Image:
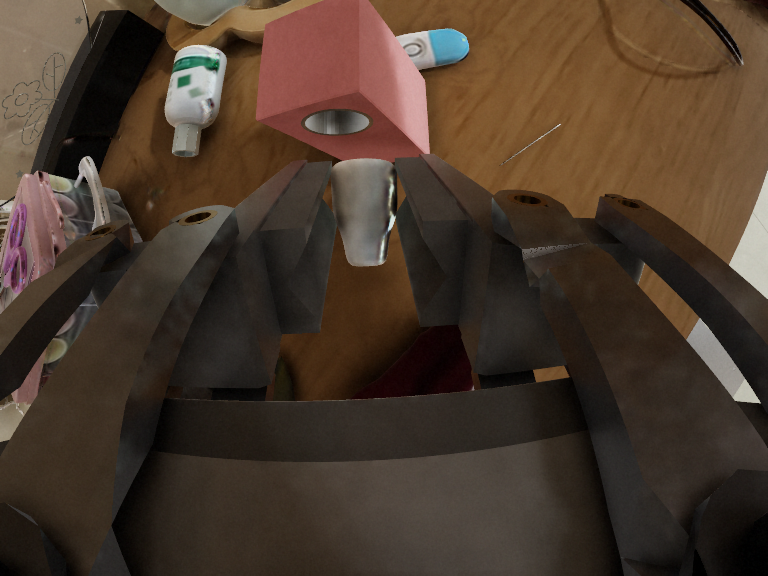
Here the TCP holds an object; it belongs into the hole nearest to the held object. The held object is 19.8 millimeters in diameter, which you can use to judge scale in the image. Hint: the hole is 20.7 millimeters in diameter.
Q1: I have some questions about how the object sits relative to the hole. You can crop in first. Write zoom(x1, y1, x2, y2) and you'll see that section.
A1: zoom(220, 80, 470, 330)
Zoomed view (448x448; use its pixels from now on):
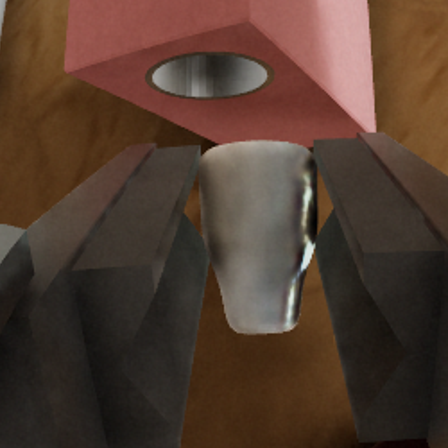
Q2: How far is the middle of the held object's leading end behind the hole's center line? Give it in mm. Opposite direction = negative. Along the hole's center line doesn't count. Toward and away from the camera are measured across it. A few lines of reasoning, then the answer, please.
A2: Leading end at (257, 152), hole at (209, 77)
Gap along the axis ≈ 16.5 mm
Pushed straight in, it lands at (255, 63)
Its miss has a component of 13.6 px toward the viewer
Scale that way ≈ 2.17 px/mm
Offset = 13.6 / 2.17 = 6.3 mm
So: -6.3
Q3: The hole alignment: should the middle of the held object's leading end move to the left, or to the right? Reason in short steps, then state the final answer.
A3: Leading end at (257, 152), hole at (209, 77)
Gap along the axis ≈ 16.5 mm
Pushed straight in, it lands at (255, 63)
Its miss has a component of 45.7 px to the right
Scale that way ≈ 5.69 px/mm
Offset = 45.7 / 5.69 = 8.0 mm
So: left
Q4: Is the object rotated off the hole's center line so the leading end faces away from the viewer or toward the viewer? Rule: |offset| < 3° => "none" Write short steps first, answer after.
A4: If it were straight, the object would be seen about 74° from end-on
It's seen about 76° from end-on
Its back end leans 76 - 74 = 2° away from the viewer, so its leading end points toward the viewer
So: none
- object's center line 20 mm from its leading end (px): (259, 270)
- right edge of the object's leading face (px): (314, 152)
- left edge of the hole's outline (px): (152, 79)
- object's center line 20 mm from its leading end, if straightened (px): (259, 270)
